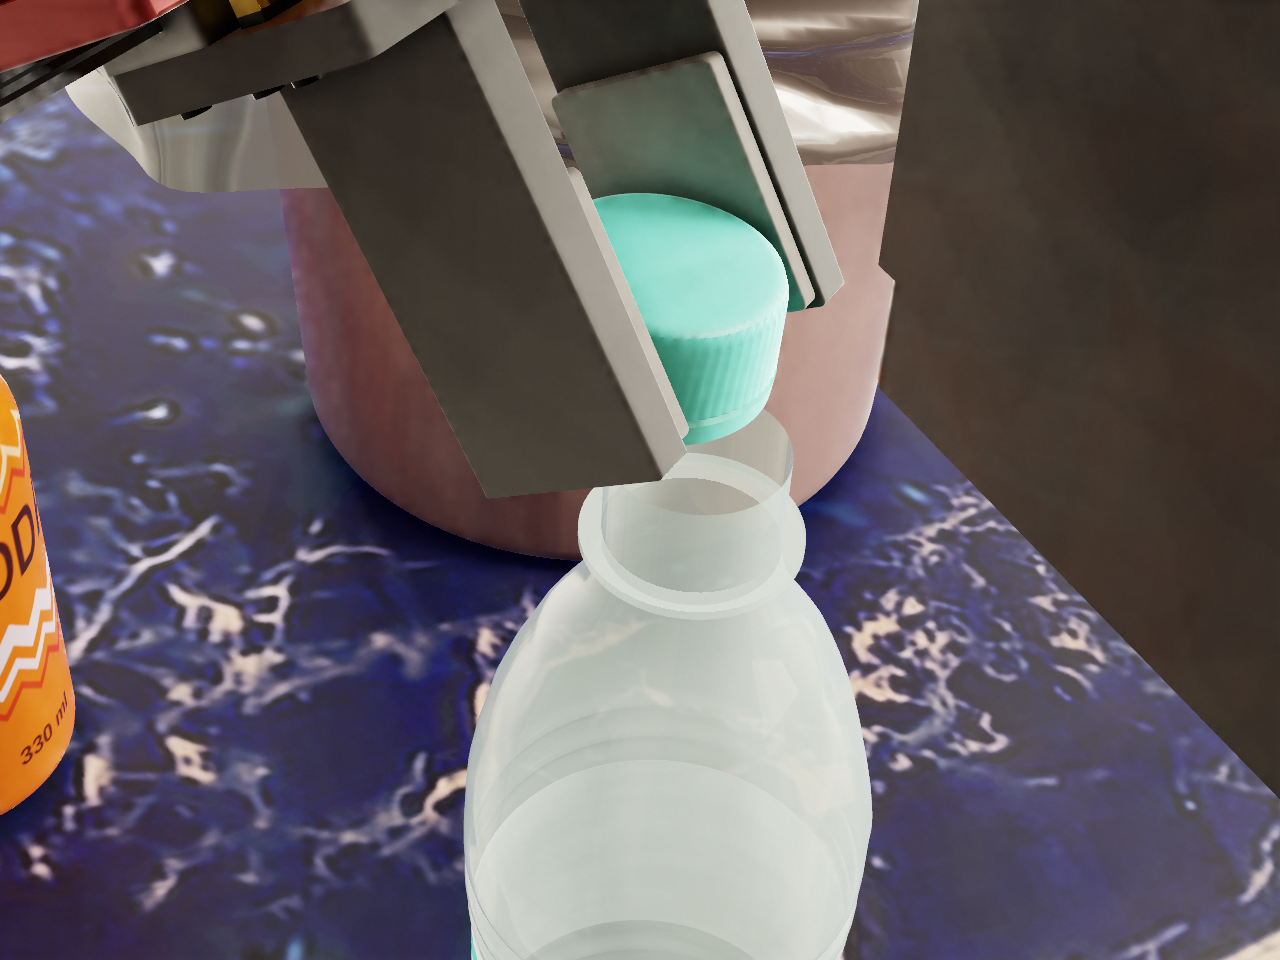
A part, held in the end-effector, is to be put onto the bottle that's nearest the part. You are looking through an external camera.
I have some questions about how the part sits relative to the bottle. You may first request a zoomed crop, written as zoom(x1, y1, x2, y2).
zoom(410, 120, 990, 700)
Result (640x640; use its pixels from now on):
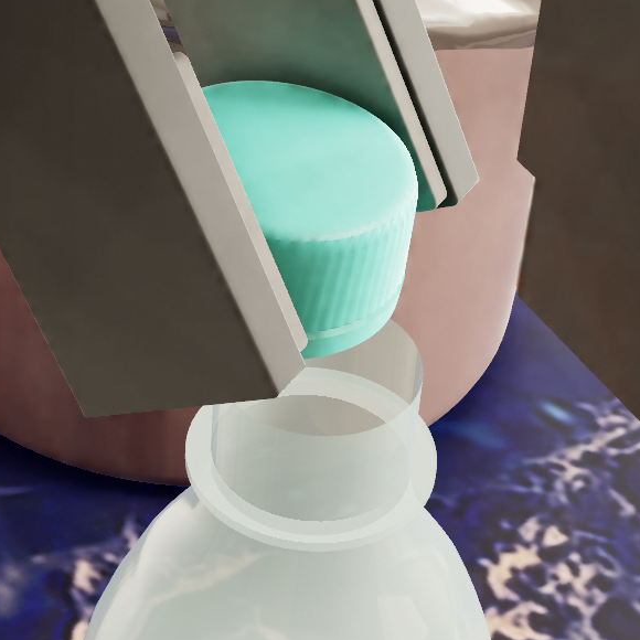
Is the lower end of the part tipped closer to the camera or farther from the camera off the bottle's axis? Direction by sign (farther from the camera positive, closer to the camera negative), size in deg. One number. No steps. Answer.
-2.1
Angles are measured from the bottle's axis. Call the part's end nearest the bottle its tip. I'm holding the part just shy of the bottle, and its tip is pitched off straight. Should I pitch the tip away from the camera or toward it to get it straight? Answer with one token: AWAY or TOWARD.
AWAY
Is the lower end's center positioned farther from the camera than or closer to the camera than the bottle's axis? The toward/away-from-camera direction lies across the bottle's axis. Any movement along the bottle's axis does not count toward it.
Farther
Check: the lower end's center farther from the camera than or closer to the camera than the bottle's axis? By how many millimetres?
1.0 mm farther
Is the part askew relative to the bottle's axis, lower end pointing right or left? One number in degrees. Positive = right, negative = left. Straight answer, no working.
-5.0
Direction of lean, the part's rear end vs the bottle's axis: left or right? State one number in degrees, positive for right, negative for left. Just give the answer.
5.0
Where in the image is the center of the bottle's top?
(311, 449)
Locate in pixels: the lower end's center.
(261, 269)
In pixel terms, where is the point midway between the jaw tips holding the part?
(286, 288)
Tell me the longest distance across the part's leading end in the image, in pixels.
280
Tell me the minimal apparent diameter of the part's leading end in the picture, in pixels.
170
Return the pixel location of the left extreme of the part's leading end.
(122, 248)
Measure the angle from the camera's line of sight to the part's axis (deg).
52.5
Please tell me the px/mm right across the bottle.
7.9
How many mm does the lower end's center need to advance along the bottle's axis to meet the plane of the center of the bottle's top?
28.0 mm
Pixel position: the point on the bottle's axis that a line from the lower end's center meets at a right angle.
(326, 279)
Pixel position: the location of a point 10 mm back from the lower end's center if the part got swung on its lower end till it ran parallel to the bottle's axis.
(265, 202)
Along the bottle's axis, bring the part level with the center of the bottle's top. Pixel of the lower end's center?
(250, 438)
